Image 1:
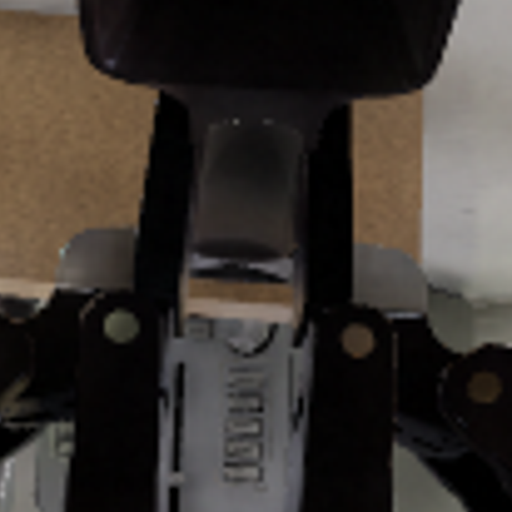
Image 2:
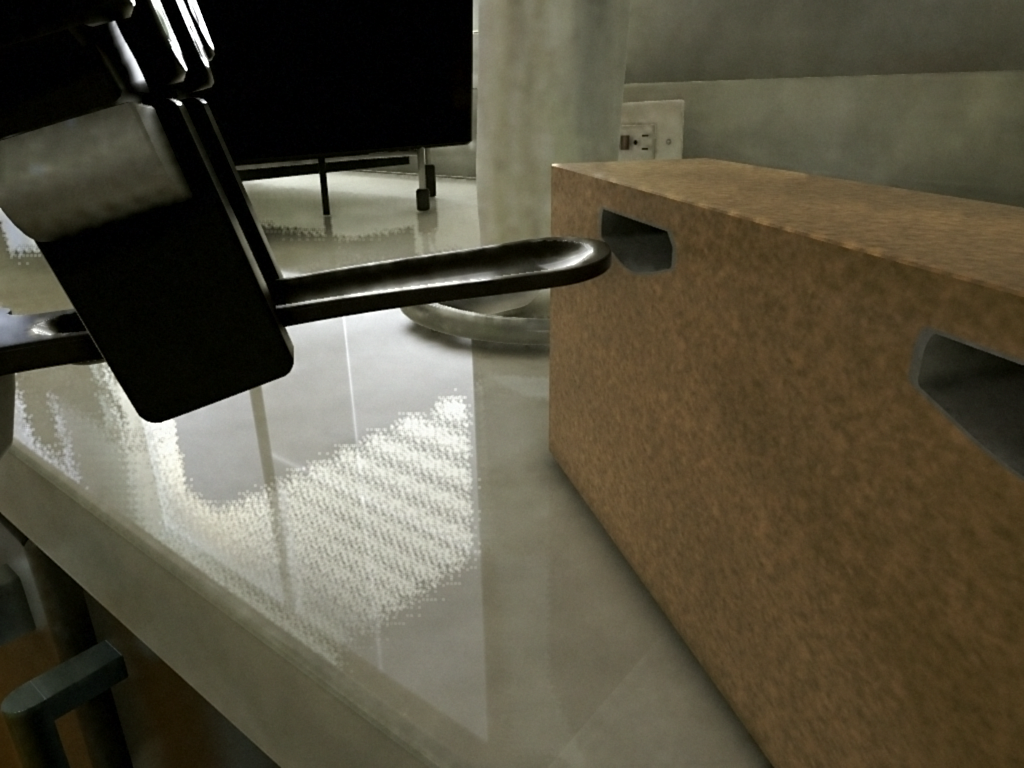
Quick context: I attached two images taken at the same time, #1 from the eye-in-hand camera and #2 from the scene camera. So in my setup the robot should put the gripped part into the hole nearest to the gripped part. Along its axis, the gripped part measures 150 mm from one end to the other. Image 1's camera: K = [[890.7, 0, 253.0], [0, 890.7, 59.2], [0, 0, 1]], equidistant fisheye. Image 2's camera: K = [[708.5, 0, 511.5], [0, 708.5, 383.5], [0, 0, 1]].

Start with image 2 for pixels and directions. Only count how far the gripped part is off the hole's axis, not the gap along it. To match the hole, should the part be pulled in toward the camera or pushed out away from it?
Pushed out

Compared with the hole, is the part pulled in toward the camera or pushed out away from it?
Pulled in

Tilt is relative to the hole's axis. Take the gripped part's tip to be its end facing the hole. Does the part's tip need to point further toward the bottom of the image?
Yes

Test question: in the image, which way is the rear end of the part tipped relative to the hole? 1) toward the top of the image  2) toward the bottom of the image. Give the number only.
2
